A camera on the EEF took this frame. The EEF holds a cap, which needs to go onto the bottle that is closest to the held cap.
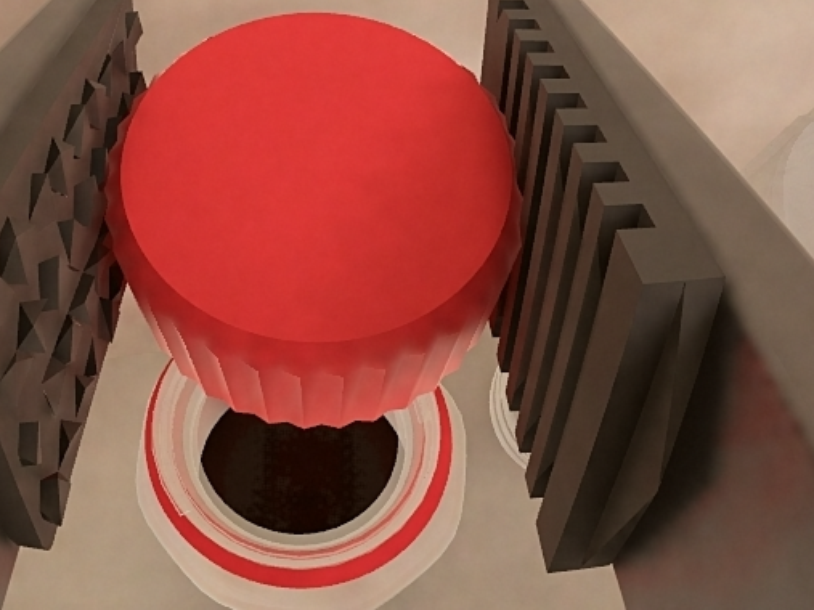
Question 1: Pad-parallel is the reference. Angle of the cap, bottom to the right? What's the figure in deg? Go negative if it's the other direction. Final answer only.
0

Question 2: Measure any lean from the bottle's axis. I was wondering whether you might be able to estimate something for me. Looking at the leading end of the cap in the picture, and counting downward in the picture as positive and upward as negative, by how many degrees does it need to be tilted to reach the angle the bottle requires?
-9°

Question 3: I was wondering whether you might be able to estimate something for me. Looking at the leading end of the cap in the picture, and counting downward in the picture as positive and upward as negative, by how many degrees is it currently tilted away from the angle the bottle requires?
+9°

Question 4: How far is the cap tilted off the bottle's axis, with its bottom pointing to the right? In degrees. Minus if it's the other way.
1

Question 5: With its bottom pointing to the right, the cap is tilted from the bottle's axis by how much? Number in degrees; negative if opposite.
1

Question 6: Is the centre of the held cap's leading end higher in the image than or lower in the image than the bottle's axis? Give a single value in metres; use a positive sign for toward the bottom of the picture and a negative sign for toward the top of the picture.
-0.014

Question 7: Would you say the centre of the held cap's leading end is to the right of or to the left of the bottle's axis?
right

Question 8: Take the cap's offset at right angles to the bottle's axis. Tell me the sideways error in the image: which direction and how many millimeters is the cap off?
Right, 1 mm

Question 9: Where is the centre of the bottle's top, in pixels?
(296, 428)

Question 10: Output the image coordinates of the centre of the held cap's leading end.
(316, 260)

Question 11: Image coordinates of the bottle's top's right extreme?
(441, 429)

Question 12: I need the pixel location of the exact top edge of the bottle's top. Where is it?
(300, 293)

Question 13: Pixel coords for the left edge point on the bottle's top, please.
(152, 419)

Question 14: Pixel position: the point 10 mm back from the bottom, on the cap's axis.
(316, 202)

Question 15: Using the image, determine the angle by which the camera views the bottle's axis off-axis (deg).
5°

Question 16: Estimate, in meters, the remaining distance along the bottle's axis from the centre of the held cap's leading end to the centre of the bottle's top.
Unclear from nearly end-on: about 0.005 to 0.016 m. A look from the side would settle it.

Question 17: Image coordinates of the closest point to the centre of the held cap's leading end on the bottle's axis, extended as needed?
(295, 421)

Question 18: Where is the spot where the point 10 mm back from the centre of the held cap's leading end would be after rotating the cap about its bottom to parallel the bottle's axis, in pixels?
(317, 221)

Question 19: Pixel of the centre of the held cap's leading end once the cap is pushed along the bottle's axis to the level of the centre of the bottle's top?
(315, 281)
